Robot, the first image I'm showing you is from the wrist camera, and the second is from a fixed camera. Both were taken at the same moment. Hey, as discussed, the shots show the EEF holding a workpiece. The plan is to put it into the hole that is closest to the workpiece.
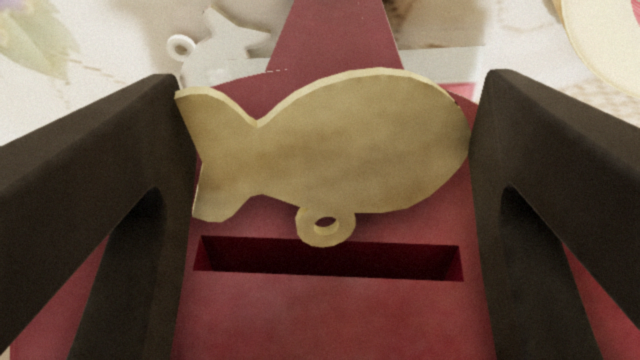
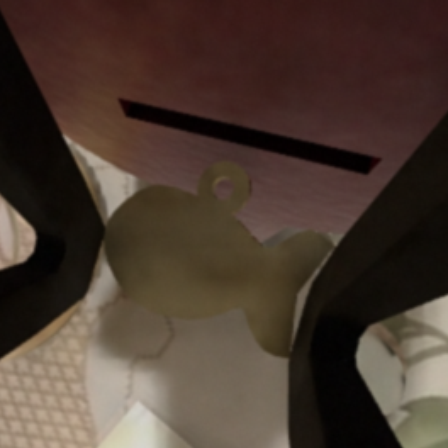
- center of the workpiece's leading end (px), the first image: (324, 242)
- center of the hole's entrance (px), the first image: (328, 257)
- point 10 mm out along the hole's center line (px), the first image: (329, 226)
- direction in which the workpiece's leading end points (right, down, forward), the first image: [-0.01, 0.78, 0.62]
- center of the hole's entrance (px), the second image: (238, 135)
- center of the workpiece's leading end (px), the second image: (232, 163)
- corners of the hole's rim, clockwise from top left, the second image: (117, 97), (382, 158), (367, 175), (125, 117)
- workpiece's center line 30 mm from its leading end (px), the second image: (181, 322)
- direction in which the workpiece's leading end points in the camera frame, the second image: [0.28, -0.95, -0.14]
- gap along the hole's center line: 5.4 mm
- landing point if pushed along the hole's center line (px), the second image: (241, 135)
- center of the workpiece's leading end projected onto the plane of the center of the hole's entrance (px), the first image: (324, 259)
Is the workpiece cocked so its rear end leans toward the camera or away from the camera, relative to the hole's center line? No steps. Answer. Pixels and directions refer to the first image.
away
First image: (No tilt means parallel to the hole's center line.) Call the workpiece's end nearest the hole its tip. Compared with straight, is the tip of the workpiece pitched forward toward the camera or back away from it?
The tip is pitched forward toward the camera.
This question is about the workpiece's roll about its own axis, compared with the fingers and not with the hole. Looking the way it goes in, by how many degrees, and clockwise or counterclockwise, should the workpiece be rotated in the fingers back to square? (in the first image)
It should be rotated 10° clockwise back to square.
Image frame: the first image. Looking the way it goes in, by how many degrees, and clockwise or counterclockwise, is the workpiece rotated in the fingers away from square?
It's rotated 10° counterclockwise away from square.
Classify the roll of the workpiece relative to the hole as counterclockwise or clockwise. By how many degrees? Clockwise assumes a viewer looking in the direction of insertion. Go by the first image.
counterclockwise, 11°
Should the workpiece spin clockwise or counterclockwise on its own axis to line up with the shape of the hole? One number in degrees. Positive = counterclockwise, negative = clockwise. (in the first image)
-11
